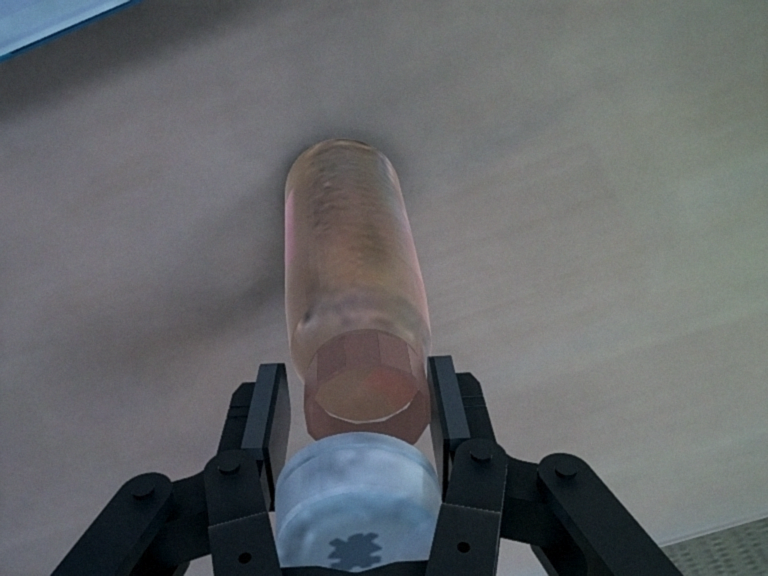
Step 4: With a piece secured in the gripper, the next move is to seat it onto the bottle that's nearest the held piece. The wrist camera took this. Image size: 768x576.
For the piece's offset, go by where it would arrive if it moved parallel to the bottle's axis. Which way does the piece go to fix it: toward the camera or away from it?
Toward the camera, 7.2 mm.
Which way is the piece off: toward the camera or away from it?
Away from the camera, 7.2 mm.
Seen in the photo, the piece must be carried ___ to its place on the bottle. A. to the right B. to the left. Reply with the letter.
A
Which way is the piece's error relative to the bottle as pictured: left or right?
Left
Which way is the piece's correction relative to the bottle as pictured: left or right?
Right
